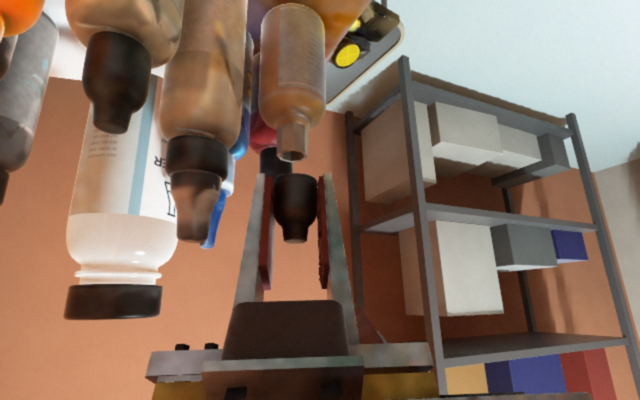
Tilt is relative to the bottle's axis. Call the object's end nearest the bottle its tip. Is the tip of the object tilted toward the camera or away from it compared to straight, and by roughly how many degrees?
Away from the camera, 3°

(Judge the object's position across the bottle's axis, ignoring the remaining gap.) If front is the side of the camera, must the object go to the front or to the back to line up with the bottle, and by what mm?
To the back, 8.7 mm.

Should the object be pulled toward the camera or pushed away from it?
pushed

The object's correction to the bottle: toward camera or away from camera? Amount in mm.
Away from camera, 8.7 mm.

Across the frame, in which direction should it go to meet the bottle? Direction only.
left

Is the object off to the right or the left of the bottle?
It's off to the right.
